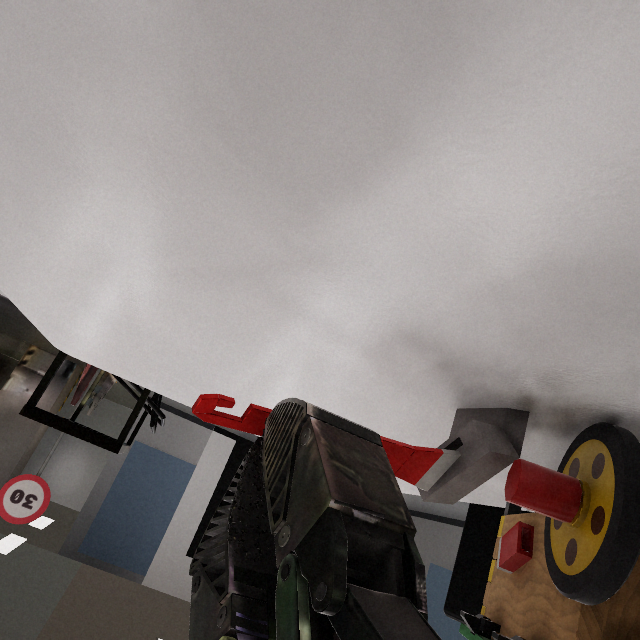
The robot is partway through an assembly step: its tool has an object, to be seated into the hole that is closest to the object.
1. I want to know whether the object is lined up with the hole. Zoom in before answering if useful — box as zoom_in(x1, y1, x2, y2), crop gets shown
zoom_in(380, 400, 500, 520)
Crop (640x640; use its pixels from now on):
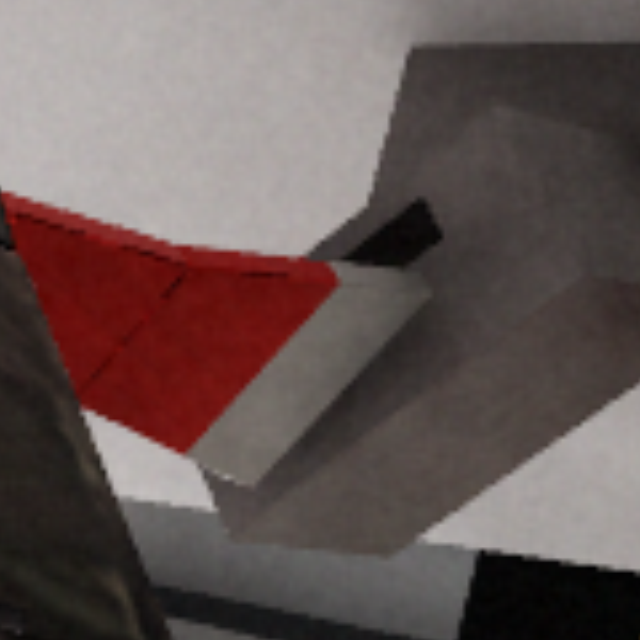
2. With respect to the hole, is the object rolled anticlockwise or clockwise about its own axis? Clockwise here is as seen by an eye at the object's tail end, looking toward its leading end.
anticlockwise
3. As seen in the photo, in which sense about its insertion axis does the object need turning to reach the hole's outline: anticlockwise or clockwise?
clockwise
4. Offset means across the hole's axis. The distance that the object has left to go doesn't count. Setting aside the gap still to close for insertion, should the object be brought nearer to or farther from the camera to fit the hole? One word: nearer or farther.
farther
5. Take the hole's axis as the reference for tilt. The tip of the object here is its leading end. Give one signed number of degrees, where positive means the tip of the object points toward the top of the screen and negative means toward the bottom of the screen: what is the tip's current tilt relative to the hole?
-4
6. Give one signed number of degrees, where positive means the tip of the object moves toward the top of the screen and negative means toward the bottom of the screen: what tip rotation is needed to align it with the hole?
4
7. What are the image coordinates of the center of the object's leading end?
[333, 381]
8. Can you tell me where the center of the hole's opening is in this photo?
[325, 299]
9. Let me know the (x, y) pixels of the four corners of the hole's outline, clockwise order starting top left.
[213, 358], [422, 195], [444, 237], [232, 400]
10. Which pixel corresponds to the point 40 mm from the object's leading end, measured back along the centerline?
[45, 301]
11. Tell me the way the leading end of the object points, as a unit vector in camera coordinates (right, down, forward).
[0.77, 0.34, 0.54]
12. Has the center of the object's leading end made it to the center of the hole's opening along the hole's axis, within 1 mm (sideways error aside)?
yes
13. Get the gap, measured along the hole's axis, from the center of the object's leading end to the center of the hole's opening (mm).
1.0 mm
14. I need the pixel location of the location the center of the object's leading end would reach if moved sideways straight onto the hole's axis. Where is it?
[319, 298]
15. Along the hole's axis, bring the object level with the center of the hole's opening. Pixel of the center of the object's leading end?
[340, 382]
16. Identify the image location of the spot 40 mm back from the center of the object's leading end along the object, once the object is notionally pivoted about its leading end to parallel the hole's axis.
[47, 333]
